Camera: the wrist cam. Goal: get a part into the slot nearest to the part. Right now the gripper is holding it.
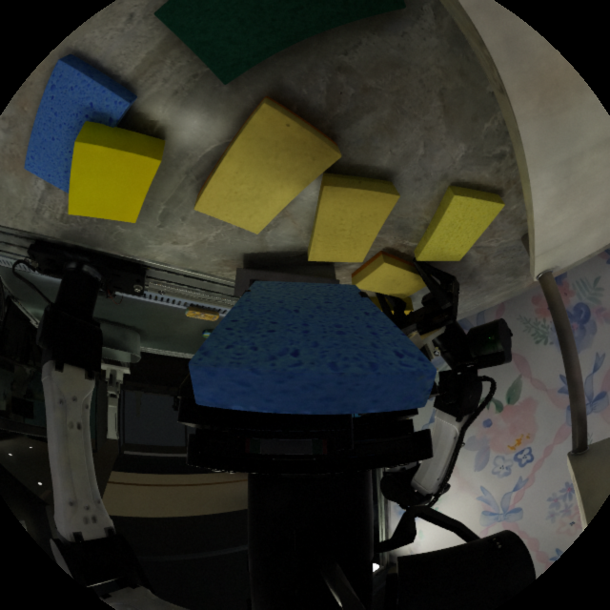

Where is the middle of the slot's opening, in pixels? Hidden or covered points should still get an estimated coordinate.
[281, 289]
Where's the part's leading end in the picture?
[305, 292]
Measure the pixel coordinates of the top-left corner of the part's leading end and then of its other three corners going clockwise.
[254, 280], [356, 284], [354, 304], [255, 300]
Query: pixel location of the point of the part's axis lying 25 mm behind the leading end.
[306, 301]
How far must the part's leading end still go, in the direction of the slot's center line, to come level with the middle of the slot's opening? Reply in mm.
Hard to tell from nearly end-on: roughly 101 to 131 mm. A side view would settle it.
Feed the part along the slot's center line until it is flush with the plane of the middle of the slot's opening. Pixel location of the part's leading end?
[304, 287]
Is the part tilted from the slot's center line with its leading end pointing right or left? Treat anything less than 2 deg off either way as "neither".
neither
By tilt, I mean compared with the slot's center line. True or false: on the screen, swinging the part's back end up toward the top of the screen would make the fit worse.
False
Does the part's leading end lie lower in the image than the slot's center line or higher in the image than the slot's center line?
Higher
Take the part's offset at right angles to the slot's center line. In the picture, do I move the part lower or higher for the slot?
Move it lower in the picture.
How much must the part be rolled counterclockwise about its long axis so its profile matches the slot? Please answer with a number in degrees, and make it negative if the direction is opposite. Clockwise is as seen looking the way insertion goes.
-4.6
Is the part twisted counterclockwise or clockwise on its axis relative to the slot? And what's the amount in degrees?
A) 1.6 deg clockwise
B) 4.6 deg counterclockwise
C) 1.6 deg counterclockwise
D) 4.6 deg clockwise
B
